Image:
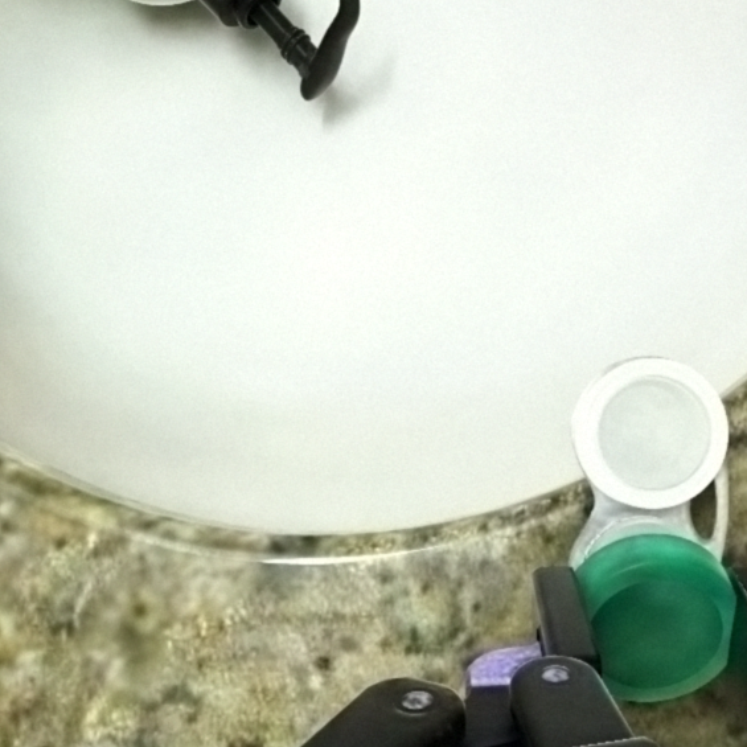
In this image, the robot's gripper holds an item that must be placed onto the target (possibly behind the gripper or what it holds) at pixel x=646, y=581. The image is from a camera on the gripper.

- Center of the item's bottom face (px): [645, 604]
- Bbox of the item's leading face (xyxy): [561, 532, 730, 670]
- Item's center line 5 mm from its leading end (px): [650, 621]
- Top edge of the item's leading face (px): [654, 532]
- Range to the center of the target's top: 19.7 cm
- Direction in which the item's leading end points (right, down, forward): [-0.04, -0.47, 0.88]
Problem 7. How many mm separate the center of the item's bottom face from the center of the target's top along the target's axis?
Hard to tell from nearly end-on: probably 14 to 35 mm. A look from the side would help.
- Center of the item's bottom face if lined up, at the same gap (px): [670, 598]
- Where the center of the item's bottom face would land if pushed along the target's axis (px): [625, 586]
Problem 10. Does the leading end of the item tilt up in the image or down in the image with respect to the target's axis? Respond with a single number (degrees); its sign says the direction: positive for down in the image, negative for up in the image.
-28
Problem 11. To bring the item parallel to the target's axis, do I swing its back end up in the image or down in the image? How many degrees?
Up, 28°
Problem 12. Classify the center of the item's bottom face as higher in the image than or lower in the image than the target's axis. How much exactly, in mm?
Lower, 1.0 mm
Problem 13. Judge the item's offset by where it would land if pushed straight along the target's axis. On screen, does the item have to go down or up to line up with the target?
Up
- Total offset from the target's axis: 4.5 mm
